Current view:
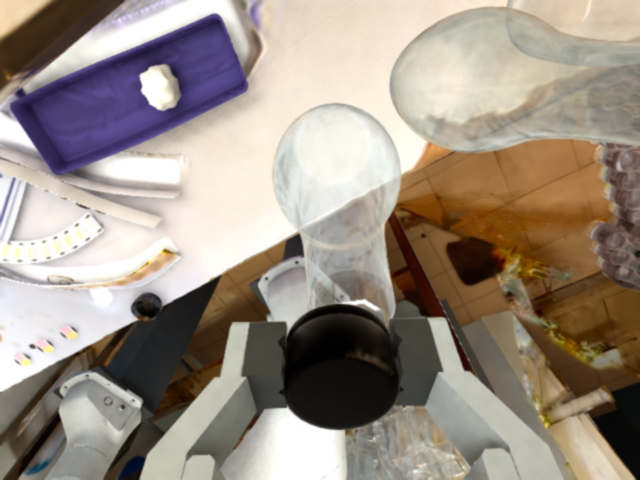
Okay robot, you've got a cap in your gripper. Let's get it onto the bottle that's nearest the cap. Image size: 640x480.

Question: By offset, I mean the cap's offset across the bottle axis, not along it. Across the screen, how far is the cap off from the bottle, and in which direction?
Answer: 5.0 mm to the left
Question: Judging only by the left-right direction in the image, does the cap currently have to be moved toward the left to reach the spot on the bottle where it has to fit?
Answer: No
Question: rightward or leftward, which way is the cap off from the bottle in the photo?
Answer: leftward
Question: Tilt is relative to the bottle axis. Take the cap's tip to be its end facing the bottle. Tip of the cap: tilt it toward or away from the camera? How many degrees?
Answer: Away, 3°
